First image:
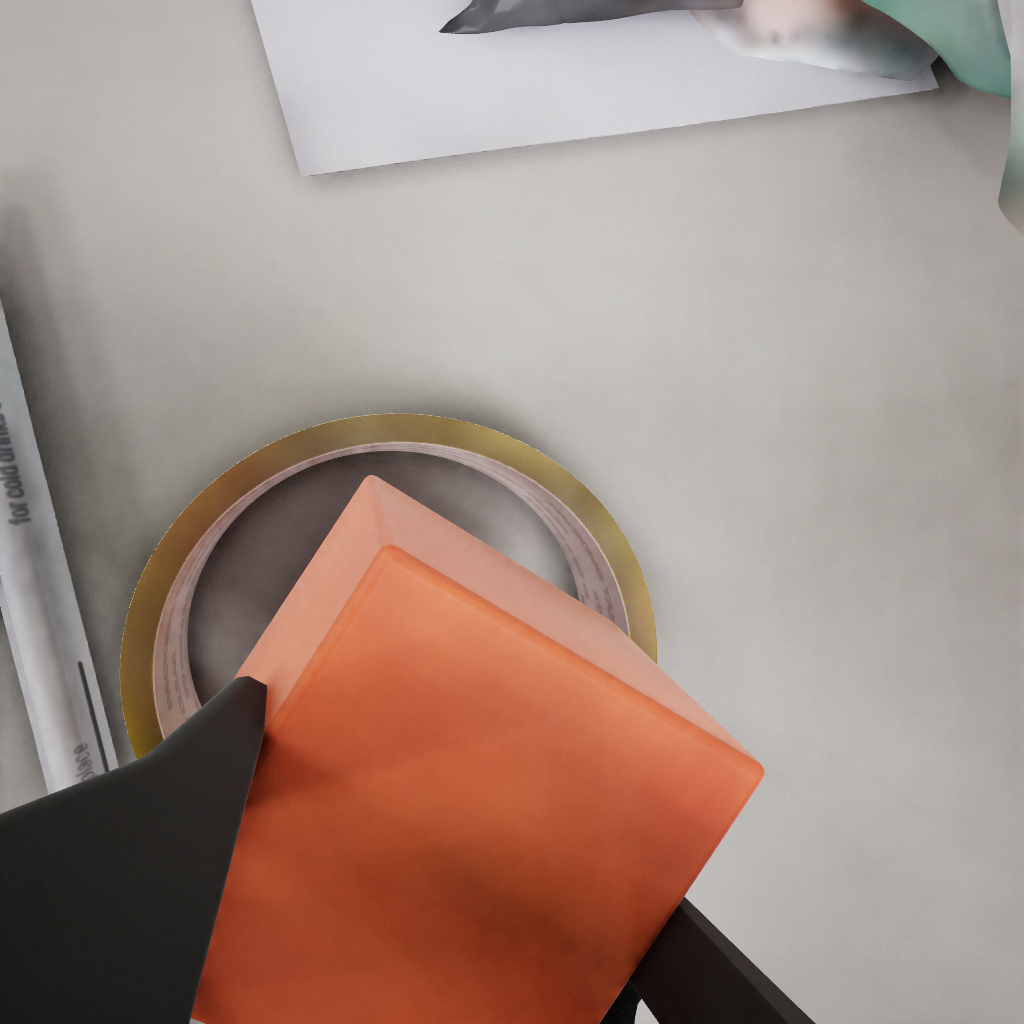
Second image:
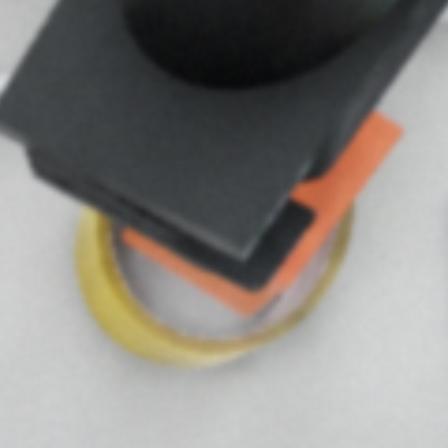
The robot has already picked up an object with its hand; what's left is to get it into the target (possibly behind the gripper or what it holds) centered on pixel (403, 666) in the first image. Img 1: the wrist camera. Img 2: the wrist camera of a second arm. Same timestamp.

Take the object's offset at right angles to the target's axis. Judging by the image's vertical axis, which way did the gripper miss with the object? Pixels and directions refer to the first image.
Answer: Down
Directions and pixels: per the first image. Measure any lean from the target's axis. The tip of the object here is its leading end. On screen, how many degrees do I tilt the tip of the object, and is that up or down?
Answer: 8°, down
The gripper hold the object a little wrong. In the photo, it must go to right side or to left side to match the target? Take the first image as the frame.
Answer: Left side
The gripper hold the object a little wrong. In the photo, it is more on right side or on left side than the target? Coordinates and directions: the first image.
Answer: Right side
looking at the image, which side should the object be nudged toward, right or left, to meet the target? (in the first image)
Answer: left
